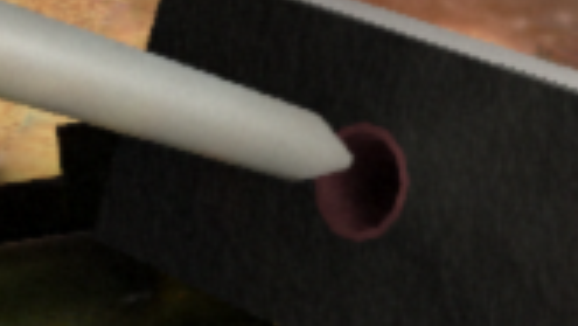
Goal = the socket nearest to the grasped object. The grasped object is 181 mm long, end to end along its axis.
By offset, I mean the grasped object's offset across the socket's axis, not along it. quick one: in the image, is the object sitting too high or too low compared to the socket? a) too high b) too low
a

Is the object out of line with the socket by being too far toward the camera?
Yes

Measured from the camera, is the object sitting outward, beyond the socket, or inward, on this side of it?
Inward

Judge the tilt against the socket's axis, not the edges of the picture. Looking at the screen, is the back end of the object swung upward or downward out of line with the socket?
upward

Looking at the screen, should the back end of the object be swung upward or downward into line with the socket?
downward

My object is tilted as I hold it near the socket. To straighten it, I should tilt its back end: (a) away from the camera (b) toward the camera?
a

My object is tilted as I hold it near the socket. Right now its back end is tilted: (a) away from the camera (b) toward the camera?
b
